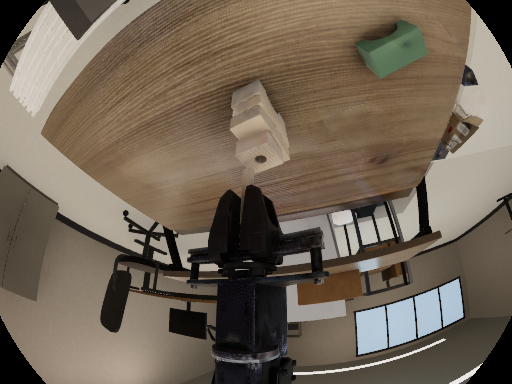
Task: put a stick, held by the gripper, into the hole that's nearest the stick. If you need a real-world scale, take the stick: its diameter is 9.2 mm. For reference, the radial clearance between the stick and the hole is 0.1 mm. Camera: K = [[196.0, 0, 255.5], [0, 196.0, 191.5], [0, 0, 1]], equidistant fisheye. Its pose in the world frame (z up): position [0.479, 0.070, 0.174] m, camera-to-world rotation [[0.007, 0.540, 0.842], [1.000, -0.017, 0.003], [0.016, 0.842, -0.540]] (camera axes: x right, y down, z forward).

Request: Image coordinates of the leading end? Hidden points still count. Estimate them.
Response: (248, 171)
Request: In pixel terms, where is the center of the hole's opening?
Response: (260, 159)
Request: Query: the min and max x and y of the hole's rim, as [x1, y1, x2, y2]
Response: [254, 155, 266, 163]
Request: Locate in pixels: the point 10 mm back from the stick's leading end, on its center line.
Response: (248, 181)
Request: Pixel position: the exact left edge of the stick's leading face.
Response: (242, 171)
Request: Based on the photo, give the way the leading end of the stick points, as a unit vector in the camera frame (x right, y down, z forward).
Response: [0.01, -0.84, 0.55]
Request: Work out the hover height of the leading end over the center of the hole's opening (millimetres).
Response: 6.3 mm
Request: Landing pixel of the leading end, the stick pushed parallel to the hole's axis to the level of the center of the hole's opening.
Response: (248, 165)
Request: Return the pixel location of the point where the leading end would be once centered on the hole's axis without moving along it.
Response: (261, 165)
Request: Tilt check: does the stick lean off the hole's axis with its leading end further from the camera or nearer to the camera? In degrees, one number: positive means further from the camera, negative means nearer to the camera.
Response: 0
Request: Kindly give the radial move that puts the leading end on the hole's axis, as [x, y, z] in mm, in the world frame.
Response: [-6.9, 10.3, 0.0]
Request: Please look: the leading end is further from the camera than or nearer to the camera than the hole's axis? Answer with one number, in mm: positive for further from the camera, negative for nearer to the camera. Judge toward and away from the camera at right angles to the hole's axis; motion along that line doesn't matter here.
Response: 6.9
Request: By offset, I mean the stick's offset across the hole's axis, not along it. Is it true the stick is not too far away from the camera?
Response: No
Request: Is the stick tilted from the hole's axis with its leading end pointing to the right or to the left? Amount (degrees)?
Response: right, 1°
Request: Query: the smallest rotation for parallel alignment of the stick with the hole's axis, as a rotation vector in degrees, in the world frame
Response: [-1, 0, 0]
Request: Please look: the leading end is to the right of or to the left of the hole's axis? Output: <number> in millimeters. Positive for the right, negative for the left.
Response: -10.3
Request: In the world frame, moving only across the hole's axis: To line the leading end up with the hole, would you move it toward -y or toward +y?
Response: +y
